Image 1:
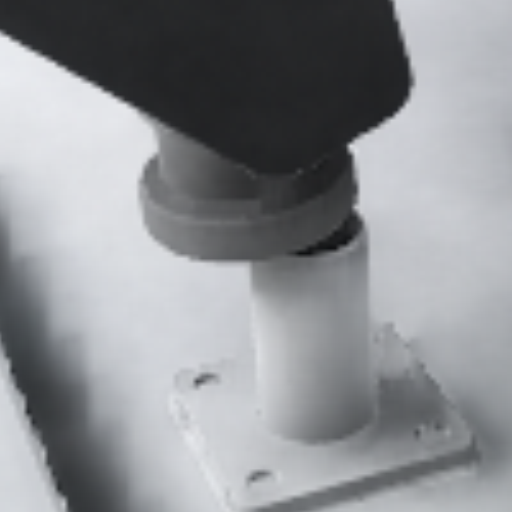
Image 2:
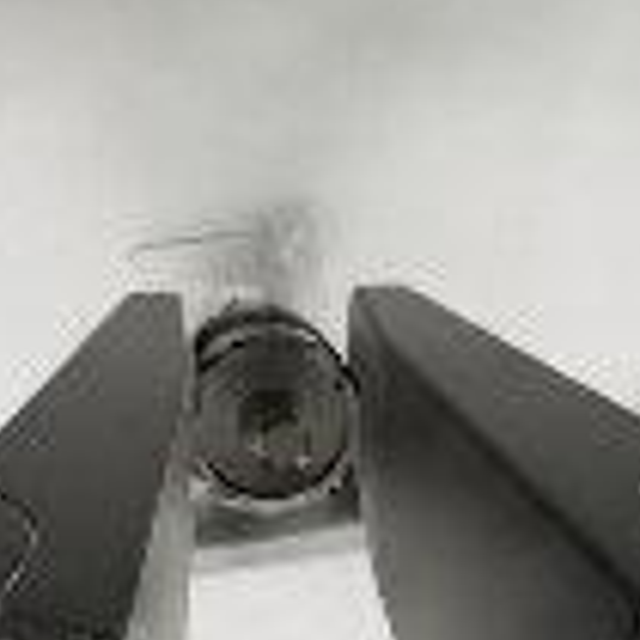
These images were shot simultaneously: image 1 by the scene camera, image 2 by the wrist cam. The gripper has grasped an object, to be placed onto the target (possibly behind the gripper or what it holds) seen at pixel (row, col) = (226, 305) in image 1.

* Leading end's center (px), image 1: (251, 208)
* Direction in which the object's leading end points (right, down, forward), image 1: [0.10, 0.91, 0.41]
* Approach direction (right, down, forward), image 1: [0.05, 0.91, 0.41]
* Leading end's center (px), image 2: (255, 391)
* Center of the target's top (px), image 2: (250, 345)
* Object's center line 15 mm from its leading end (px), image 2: (273, 425)
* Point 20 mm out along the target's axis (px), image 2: (277, 369)
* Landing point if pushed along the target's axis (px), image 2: (252, 388)
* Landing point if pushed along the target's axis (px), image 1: (253, 236)
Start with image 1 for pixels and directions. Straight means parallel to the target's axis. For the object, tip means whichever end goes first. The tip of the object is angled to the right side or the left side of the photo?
It is angled to the right side.
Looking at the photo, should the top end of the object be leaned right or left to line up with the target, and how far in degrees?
Right, 3°
